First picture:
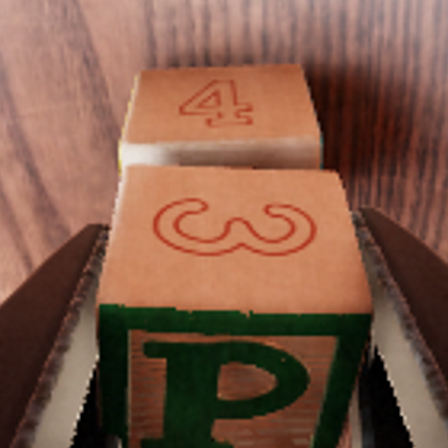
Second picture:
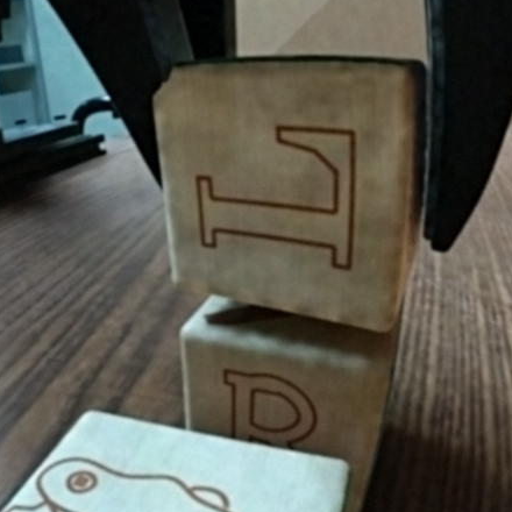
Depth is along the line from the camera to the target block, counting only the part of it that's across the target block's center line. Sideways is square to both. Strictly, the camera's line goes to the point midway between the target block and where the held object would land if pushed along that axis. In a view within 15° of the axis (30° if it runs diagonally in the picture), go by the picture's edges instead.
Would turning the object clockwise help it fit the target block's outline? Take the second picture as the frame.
No.
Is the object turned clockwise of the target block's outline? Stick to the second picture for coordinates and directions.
Yes.
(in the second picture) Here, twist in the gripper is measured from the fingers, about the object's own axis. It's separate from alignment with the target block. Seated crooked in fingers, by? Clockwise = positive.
+6°
